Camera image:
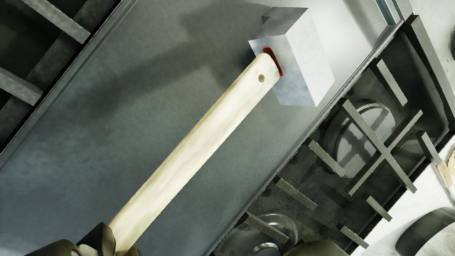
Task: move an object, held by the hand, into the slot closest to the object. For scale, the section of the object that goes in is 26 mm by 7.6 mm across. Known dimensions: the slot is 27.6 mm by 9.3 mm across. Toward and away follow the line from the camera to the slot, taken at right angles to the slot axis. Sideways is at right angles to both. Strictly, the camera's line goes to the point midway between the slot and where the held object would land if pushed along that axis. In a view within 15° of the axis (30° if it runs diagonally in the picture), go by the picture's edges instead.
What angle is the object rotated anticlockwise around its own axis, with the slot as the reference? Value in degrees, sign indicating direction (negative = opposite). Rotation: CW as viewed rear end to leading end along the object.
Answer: 6
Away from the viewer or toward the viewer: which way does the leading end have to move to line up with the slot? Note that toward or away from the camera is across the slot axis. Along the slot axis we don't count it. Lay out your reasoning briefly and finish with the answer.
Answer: Leading end at x=272, y=63, slot at x=273, y=62
Gap along the axis ≈ 3.2 mm
Pushed straight in, it lands at x=274, y=60
Its miss has a component of 1.9 px toward the viewer
Scale that way ≈ 0.84 px/mm
Offset = 1.9 / 0.84 = 2.3 mm
Answer: away
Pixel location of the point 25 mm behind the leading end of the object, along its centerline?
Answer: x=254, y=83
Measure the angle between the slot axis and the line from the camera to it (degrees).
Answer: 50
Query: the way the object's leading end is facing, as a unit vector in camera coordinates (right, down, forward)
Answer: [0.59, -0.70, 0.42]
